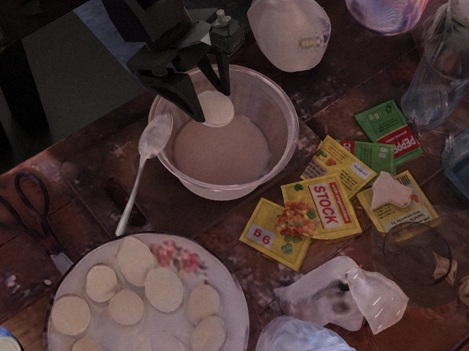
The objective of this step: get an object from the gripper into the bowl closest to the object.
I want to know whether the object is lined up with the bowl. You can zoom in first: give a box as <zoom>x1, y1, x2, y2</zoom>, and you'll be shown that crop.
<zoom>110, 0, 400, 290</zoom>
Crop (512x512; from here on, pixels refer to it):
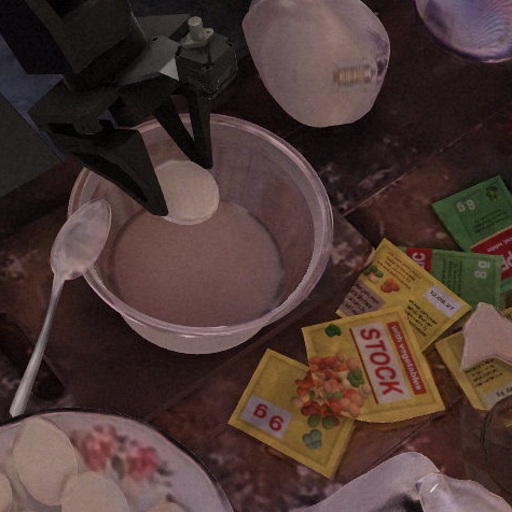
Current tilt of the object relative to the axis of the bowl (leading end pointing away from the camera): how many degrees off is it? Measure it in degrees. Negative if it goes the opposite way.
+1
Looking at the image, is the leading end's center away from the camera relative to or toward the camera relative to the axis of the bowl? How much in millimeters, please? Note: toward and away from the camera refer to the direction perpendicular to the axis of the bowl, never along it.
8 mm away
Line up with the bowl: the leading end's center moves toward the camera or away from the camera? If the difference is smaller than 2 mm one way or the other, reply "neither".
Toward
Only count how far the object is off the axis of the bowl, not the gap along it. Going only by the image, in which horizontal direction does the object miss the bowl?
Leftward
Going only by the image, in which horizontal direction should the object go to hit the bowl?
Rightward
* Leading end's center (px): x=181, y=193
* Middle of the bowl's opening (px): x=201, y=217
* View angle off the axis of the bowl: 34°
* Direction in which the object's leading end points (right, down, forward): [-0.07, 0.47, 0.88]
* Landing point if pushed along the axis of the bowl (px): x=180, y=205
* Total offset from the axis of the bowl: 17 mm
